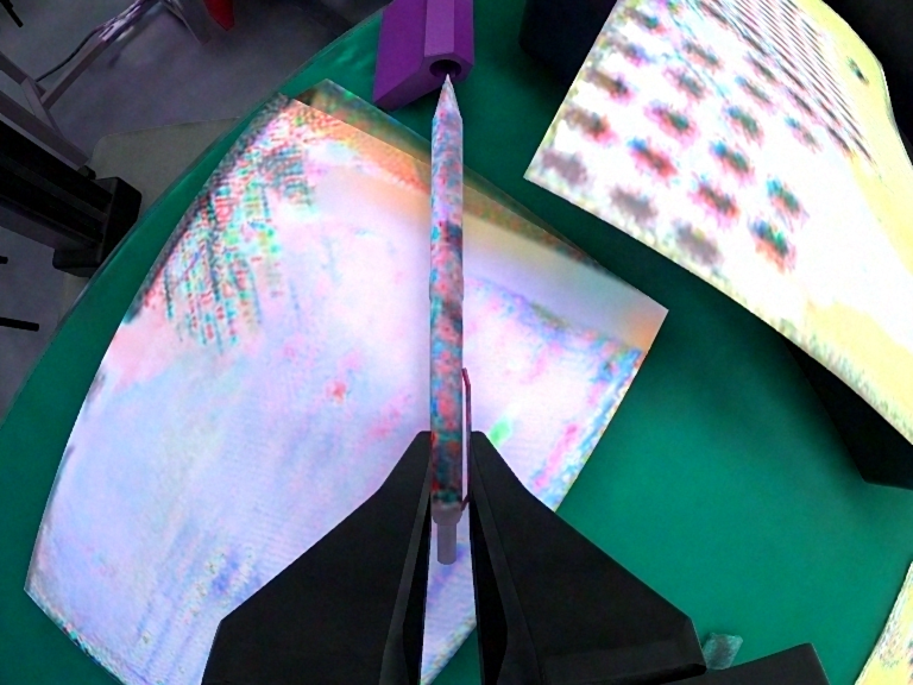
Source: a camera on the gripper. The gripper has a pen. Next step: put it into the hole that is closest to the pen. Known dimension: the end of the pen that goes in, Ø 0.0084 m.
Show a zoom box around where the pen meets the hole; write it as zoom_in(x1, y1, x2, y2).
zoom_in(380, 30, 530, 180)
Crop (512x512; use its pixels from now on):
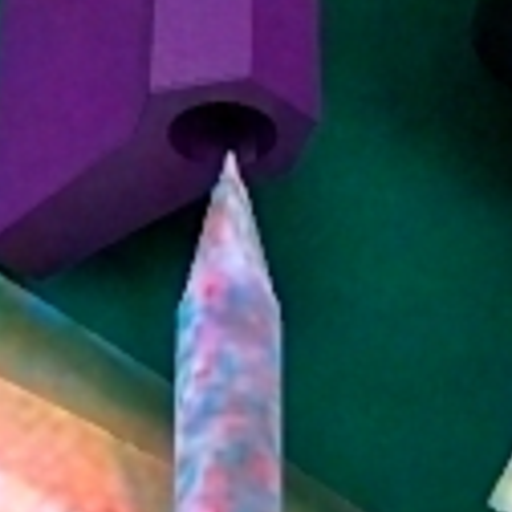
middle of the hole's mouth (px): (222, 135)
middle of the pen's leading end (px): (230, 154)
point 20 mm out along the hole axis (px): (219, 322)
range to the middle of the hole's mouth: 14.7 cm
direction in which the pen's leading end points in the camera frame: [0.00, -1.00, 0.03]
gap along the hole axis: 2.6 mm
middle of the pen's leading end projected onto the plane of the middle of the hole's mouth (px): (230, 132)

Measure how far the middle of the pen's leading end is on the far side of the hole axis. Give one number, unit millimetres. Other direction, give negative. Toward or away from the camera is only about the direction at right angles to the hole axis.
-0.4

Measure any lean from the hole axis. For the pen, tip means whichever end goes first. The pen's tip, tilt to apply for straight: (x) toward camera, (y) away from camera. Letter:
y
